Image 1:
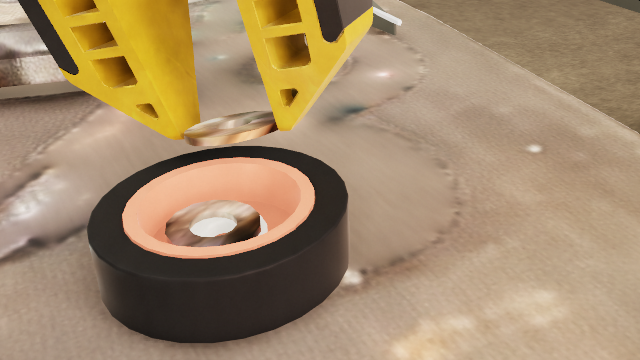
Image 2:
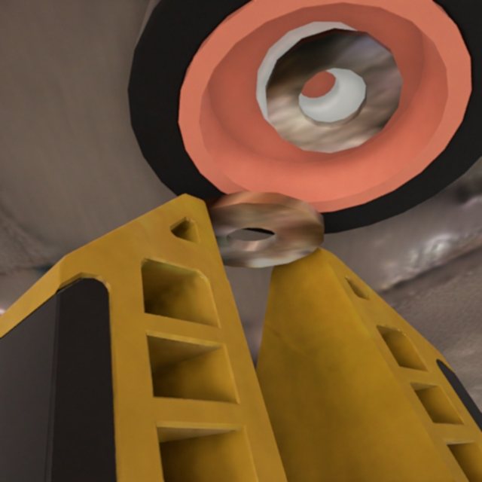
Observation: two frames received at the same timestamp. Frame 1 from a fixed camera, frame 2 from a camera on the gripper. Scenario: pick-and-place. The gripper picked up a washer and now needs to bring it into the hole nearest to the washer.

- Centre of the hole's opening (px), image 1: (219, 201)
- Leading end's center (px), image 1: (235, 131)
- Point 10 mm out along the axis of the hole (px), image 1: (215, 169)
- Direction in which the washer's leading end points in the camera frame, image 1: [0.17, 0.94, 0.29]
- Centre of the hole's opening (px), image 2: (319, 122)
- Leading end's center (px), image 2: (251, 229)
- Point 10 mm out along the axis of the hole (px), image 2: (325, 156)
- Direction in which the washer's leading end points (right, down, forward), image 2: [-0.02, -0.90, 0.43]
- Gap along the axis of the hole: 10.1 mm
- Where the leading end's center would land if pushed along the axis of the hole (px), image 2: (251, 195)
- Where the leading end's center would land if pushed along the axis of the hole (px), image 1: (238, 161)
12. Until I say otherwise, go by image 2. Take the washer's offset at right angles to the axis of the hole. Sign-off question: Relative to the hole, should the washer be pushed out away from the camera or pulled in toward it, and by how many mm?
In toward the camera, 17.3 mm
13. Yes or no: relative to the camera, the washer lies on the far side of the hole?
Yes
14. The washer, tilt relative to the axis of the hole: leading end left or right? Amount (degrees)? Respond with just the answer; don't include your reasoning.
Right, 0.6 degrees
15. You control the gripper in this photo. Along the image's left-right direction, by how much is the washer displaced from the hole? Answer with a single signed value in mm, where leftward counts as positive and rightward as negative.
+15.1 mm
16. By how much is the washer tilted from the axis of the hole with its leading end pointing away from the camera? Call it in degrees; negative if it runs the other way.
-14.5
